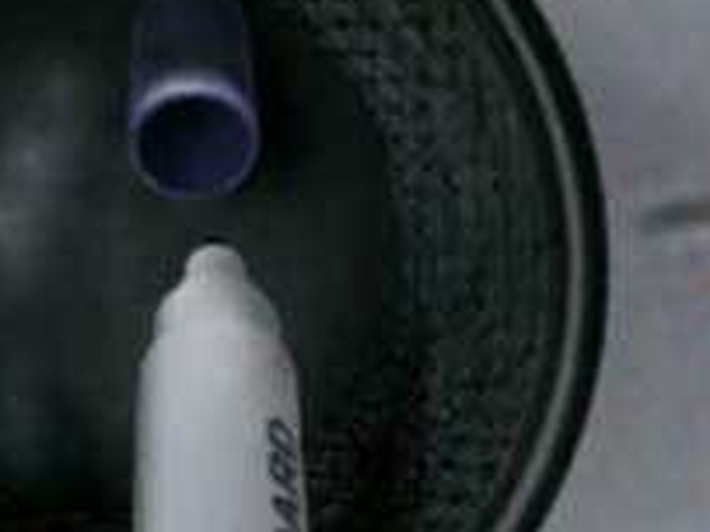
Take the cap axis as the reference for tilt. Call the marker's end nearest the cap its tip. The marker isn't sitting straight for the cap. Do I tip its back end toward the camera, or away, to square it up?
Away
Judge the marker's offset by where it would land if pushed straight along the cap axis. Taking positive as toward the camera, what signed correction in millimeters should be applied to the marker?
-1.8 mm
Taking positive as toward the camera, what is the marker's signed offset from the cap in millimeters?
+1.8 mm
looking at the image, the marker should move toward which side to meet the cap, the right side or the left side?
the left side
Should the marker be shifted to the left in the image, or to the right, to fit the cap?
It should be shifted to the left.
